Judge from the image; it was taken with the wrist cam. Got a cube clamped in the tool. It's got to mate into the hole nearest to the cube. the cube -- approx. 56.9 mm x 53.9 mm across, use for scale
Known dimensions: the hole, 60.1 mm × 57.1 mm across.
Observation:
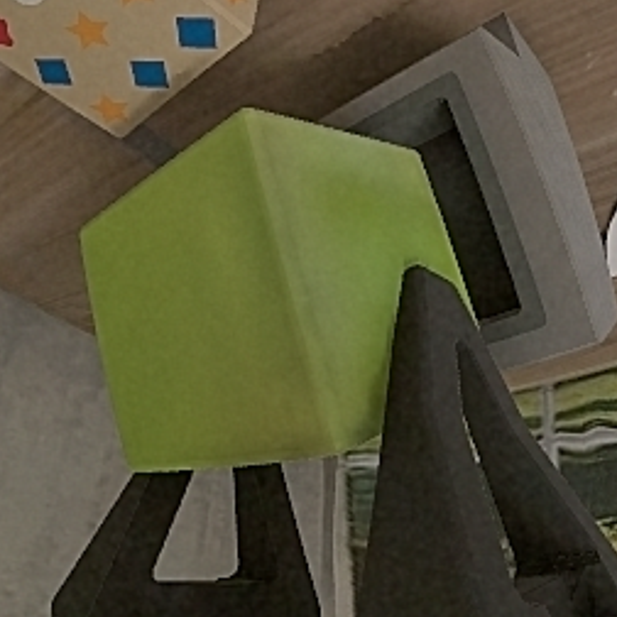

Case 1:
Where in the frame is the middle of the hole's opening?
(384, 241)
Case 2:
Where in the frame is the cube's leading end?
(358, 295)
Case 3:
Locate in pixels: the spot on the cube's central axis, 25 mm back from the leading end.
(292, 305)
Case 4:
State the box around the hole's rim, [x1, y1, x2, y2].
[275, 93, 523, 369]
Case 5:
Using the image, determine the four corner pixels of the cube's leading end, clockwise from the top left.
(254, 234), (419, 148), (494, 371), (304, 417)
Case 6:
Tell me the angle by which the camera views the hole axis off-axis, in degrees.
30.8
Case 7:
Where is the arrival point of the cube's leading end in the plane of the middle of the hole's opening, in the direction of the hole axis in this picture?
(382, 290)
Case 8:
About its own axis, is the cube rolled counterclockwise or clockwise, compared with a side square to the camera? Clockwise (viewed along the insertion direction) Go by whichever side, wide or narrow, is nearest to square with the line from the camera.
counterclockwise
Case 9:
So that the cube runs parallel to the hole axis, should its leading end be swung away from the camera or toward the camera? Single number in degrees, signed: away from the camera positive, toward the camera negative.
0.4
